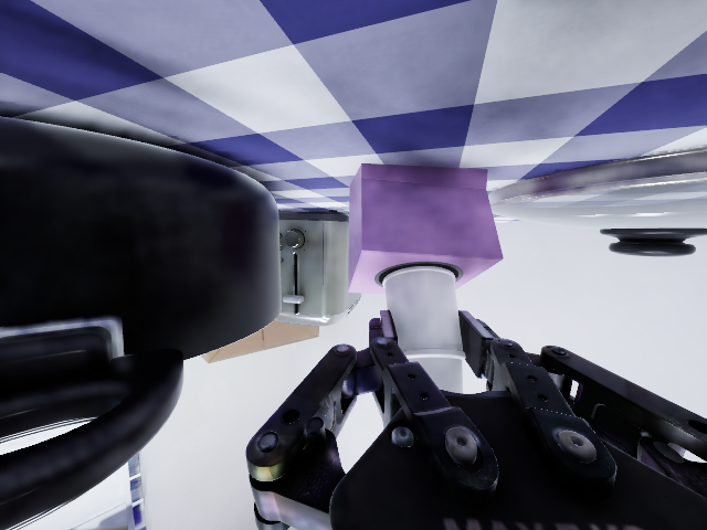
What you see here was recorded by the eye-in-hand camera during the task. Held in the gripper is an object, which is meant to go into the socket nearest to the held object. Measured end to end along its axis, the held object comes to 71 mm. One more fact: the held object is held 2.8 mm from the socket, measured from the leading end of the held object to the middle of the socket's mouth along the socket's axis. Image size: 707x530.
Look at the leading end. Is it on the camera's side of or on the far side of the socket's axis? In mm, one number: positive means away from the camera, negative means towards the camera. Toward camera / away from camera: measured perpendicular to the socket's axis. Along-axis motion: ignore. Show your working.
Leading end at (418, 280), socket at (417, 278)
Gap along the axis ≈ 2.8 mm
Pushed straight in, it lands at (417, 276)
Its miss has a component of 1.6 px towards the camera
Scale that way ≈ 0.52 px/mm
Offset = 1.6 / 0.52 = 3.1 mm
=> -3.1
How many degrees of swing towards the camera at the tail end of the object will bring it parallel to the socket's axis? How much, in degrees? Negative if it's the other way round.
-3
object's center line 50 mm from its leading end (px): (427, 361)
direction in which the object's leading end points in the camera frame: [0.01, -0.89, 0.45]
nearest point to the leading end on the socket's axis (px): (417, 282)
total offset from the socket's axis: 3.0 mm
